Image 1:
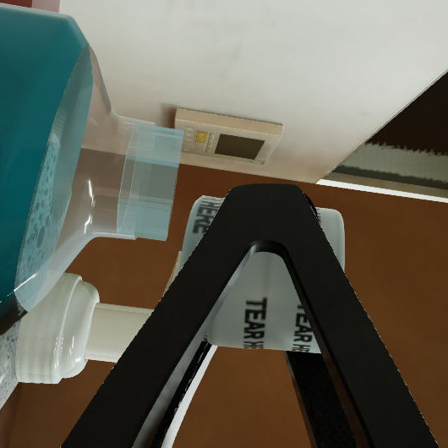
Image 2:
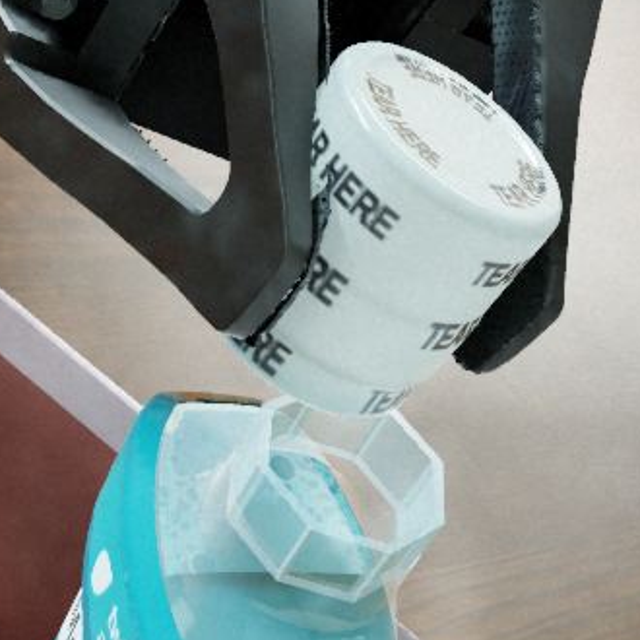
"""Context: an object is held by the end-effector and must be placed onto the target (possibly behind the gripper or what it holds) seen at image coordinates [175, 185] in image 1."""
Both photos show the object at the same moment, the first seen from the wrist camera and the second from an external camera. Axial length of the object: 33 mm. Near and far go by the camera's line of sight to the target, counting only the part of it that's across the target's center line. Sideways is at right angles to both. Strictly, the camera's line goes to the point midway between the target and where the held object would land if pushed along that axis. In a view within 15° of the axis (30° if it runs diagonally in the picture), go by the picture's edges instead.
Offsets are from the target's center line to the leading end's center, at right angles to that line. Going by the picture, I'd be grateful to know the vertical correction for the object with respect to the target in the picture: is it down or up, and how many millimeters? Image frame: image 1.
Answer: Up, 17.4 mm

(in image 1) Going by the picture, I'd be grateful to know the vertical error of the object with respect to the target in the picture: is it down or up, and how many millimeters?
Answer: Down, 17.4 mm

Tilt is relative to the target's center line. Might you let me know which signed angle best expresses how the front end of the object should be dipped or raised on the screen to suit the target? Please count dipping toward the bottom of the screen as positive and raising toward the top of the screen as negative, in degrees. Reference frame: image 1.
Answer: -2°

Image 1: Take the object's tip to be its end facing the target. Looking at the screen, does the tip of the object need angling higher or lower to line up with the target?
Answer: Higher

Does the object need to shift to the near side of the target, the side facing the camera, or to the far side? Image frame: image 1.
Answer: far

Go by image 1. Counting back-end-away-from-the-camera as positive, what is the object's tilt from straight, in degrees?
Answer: -10 degrees
